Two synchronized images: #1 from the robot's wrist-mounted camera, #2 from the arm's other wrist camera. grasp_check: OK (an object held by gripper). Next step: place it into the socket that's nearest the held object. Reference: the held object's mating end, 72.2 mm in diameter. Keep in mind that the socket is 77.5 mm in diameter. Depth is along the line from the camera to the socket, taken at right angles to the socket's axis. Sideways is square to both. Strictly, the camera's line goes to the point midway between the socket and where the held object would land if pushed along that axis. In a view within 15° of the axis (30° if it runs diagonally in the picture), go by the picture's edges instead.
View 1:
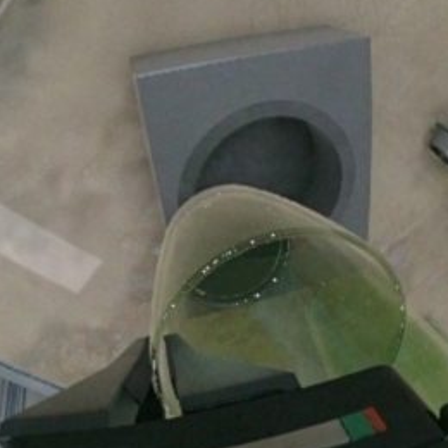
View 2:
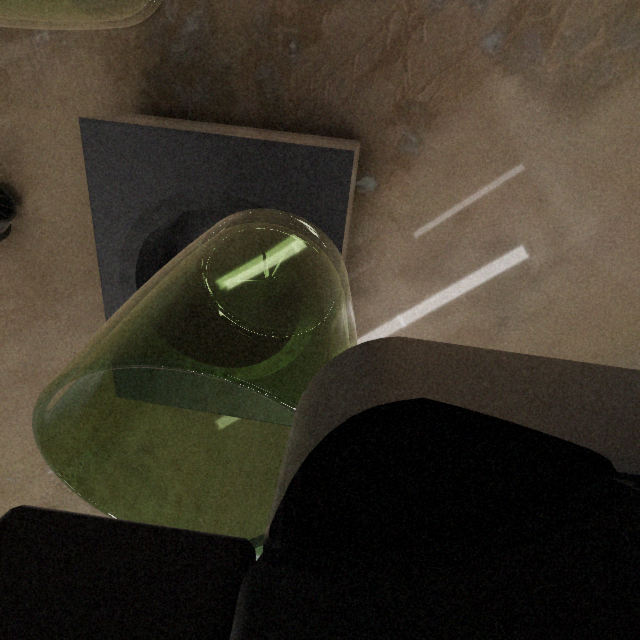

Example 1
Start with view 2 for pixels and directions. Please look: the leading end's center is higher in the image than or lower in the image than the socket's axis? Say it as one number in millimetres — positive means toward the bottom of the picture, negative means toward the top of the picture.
-14
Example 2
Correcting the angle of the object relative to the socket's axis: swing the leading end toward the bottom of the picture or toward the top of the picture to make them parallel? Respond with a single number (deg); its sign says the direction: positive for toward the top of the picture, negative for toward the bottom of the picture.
-12
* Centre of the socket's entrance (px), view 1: [271, 192]
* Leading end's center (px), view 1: [227, 247]
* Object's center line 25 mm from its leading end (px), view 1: [240, 268]
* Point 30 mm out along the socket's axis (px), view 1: [295, 222]
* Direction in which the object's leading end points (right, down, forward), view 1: [-0.17, -0.23, 0.96]
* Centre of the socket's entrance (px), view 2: [217, 295]
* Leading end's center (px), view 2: [273, 278]
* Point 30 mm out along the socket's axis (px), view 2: [191, 324]
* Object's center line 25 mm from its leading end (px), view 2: [258, 315]
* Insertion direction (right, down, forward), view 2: [0.13, -0.44, 0.89]
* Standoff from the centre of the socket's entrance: 12 mm
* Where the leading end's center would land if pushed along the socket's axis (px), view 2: [279, 268]
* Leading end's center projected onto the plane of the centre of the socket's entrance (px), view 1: [221, 234]
